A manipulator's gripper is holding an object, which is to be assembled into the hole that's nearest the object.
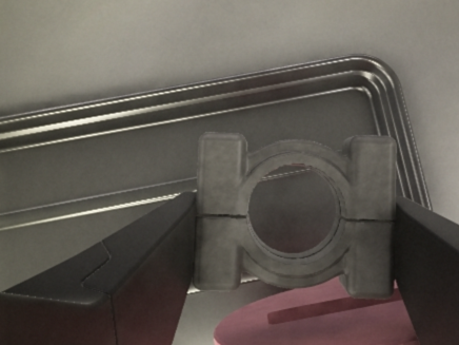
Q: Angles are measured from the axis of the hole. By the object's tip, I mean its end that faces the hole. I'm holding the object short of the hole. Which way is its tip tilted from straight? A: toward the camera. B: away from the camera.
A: B
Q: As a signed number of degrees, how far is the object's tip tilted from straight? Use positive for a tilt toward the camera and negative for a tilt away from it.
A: -5°
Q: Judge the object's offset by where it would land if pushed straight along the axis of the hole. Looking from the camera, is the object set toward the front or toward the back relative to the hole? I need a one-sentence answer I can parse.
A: It is set toward the front.
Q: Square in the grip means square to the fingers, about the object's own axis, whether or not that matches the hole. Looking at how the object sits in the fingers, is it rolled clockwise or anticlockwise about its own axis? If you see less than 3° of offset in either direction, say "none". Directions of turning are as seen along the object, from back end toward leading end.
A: none
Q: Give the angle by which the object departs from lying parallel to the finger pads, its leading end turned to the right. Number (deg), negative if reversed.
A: -1
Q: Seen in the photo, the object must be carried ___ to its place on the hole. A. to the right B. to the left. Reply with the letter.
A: A
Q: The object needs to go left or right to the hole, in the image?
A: Right
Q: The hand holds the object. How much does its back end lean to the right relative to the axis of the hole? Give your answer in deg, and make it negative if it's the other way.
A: 12
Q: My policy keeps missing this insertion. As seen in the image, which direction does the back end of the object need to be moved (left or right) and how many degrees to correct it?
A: Left, 12 degrees
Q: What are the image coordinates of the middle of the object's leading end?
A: [292, 290]
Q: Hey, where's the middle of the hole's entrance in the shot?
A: [345, 303]
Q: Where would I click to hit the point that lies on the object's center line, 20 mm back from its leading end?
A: [295, 209]
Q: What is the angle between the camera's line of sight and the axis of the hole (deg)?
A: 77
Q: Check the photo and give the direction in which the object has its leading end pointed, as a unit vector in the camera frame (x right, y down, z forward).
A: [-0.04, 1.00, -0.07]
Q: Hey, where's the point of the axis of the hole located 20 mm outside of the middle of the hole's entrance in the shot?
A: [333, 241]
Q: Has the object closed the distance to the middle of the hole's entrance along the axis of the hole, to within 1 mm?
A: no
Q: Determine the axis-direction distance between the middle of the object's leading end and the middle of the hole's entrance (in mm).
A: 13.0
